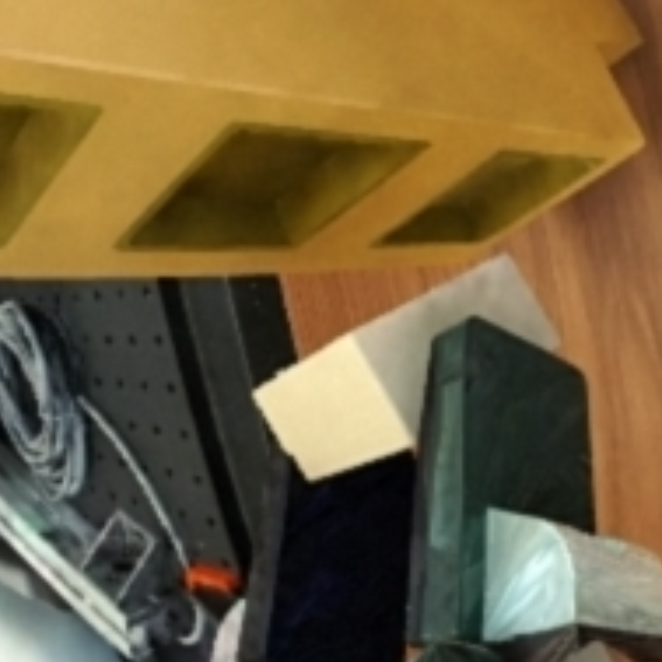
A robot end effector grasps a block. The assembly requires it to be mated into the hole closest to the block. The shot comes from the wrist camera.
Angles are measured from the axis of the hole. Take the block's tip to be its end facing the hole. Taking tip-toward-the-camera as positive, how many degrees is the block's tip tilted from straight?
9 degrees
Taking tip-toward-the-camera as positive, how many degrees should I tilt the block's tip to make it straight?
-9 degrees
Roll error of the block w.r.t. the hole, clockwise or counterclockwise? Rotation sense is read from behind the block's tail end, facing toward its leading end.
counterclockwise
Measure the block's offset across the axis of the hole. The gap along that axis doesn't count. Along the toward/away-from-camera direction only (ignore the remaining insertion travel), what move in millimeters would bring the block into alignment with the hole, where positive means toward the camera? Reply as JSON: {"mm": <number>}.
{"mm": -3.1}
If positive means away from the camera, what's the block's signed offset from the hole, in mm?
-3.1 mm
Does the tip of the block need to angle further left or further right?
Further right
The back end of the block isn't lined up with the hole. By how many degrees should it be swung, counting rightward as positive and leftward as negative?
-10°
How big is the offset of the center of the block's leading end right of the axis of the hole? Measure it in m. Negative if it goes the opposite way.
0.0084
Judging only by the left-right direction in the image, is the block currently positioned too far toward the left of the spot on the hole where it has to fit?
No
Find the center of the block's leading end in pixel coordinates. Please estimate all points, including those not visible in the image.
[374, 325]
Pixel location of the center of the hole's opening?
[269, 198]
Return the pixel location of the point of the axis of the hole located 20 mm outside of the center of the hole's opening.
[309, 325]
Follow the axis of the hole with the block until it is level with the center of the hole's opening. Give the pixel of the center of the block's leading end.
[321, 173]
